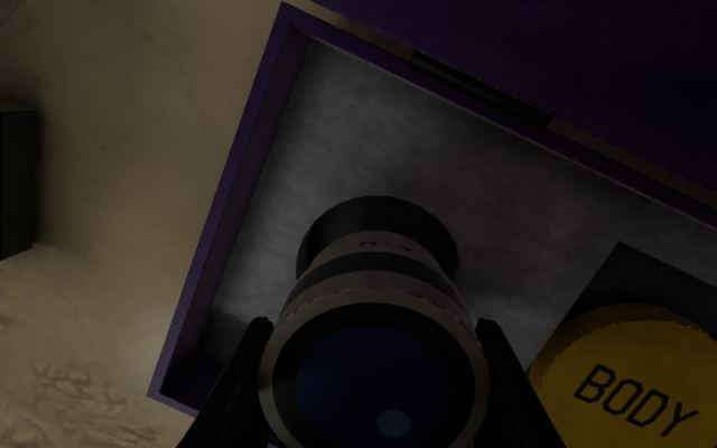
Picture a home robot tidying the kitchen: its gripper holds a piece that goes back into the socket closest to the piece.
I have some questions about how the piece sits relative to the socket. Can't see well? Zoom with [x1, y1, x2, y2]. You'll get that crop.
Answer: [230, 138, 540, 448]
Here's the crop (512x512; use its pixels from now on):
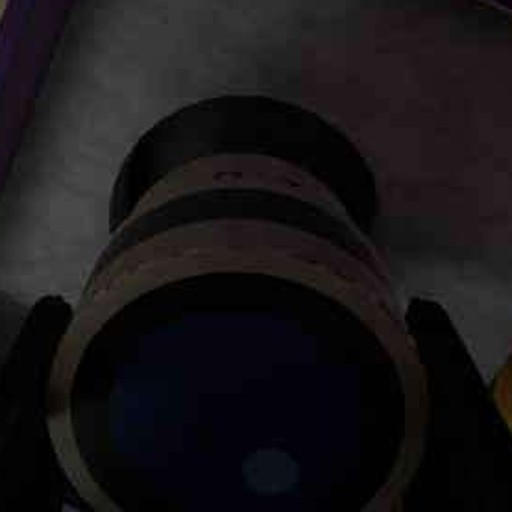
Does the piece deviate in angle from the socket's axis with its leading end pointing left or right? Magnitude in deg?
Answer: Left, 4°
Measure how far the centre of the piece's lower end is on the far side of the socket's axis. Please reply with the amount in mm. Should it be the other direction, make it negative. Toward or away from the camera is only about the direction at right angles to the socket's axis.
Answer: 6
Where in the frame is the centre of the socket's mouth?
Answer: (243, 229)
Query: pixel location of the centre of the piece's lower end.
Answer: (239, 265)
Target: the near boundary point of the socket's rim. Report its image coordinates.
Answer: (265, 96)
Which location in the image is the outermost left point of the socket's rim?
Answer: (108, 206)
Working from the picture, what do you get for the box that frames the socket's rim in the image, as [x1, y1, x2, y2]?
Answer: [110, 95, 383, 348]
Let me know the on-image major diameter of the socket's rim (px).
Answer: 276 px
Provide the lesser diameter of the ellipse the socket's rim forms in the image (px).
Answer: 252 px
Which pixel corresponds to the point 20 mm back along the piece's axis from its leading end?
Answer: (238, 319)
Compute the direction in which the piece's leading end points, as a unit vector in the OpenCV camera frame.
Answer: [0.05, -0.30, 0.95]
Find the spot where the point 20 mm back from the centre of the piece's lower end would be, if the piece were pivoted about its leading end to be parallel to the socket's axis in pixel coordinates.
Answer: (230, 317)
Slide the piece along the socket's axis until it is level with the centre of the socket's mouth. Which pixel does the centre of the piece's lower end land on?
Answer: (241, 254)
